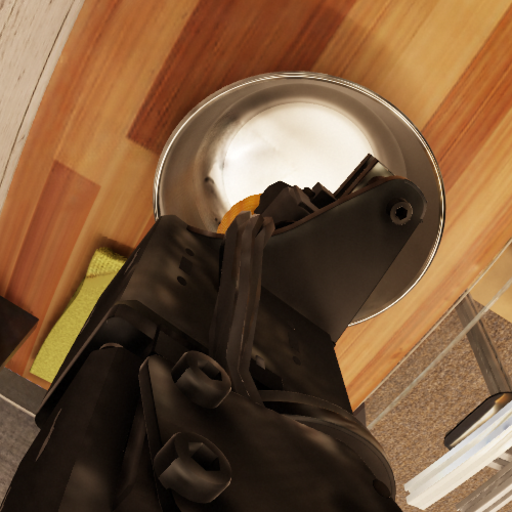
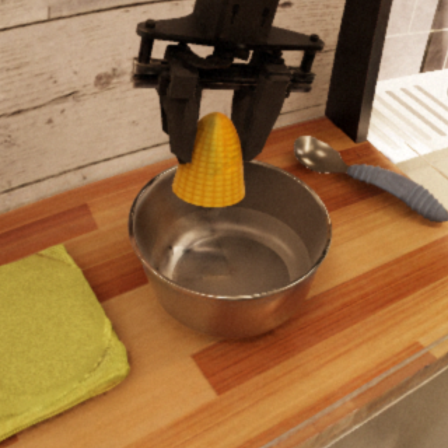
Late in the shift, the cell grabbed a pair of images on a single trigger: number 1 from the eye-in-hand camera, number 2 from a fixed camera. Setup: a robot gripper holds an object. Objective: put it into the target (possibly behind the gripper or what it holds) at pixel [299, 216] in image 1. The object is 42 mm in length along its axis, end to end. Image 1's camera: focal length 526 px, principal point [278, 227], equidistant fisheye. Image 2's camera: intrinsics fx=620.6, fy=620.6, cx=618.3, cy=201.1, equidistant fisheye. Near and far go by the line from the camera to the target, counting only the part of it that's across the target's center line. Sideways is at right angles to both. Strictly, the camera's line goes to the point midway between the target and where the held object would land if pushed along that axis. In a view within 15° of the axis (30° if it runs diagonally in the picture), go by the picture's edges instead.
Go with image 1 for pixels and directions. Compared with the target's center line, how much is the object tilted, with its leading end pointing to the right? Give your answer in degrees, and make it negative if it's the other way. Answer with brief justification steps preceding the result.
Leading end at [269, 246]
10 mm back along its center line: [267, 254]
If it were straight, that would be at [267, 259]
The difference has a component of 0.8 px to the left
At about 2.83 px/mm, that's 0.8 / 2.83 = 0.3 mm
Its tail end leans asin(0.3 / 10) = 2° that way, so its leading end points to the right
Answer: +2

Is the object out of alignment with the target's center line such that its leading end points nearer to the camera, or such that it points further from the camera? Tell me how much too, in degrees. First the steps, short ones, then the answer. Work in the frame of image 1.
If it were straight, the object would be seen about 28° from end-on
It's seen about 16° from end-on
Its tail end leans 28 - 16 = 12° nearer to the camera, so its leading end points further from the camera
Answer: Further, 12°

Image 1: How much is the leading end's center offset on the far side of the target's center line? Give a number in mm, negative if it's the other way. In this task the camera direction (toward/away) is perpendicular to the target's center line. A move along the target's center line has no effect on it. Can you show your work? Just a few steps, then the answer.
Image 1: leading end at [269, 246], target at [299, 216]
Image 2: leading end at [208, 188], target at [229, 217]
Let g be the gap along the axis, d the offset away from image 1's camera, and s the offset to the right in image 1
s ≈ -10.8 mm
In image 1 it looks 11.2 mm out along the axis: 0.41 g + 0.91 d + 0.06 s = 11.2
In image 2 it looks 15.0 mm out along the axis: 0.77 g - 0.53 d - 0.36 s = 15.0
Solving: g = 17.9 mm, d = 5.0 mm
Answer: +5.0

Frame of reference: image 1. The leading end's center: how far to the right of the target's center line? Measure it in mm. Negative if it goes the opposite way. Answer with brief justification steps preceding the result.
Leading end at [269, 246], target at [299, 216]
Gap along the axis ≈ 17.8 mm
Pushed straight in, it lands at [271, 226]
Its miss has a component of 27.2 px to the left
Scale that way ≈ 2.51 px/mm
Offset = 27.2 / 2.51 = 10.8 mm
Answer: -10.8
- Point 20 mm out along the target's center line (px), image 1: [299, 239]
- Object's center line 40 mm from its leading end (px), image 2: [217, 116]
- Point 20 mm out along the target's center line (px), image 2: [229, 188]
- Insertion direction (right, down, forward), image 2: [-0.37, 0.79, 0.50]
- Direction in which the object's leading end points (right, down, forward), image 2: [-0.35, 0.89, 0.31]
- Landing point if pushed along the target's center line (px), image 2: [209, 215]

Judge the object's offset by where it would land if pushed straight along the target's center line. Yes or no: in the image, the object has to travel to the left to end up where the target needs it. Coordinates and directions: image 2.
No

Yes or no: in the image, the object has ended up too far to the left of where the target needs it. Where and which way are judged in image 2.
Yes
